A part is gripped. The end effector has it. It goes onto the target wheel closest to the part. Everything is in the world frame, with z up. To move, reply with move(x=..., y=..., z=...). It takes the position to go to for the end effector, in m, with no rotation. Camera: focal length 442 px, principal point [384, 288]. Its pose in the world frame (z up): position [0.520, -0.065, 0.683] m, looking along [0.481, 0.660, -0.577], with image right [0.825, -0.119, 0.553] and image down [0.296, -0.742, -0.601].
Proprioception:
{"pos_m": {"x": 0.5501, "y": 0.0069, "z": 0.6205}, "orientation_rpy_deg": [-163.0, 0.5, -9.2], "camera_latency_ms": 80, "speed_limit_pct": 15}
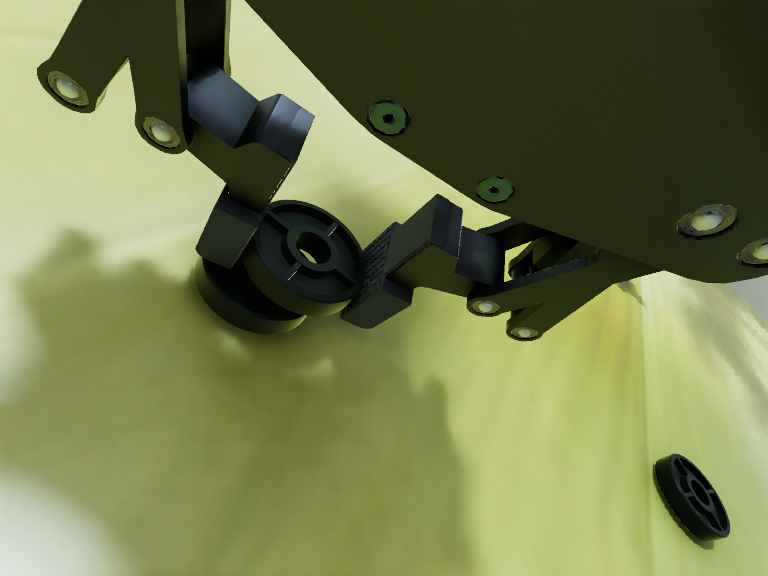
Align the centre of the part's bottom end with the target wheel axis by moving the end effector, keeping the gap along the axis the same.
move(x=0.5442, y=0.0074, z=0.6205)
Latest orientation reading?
[-163.0, 0.5, -9.2]
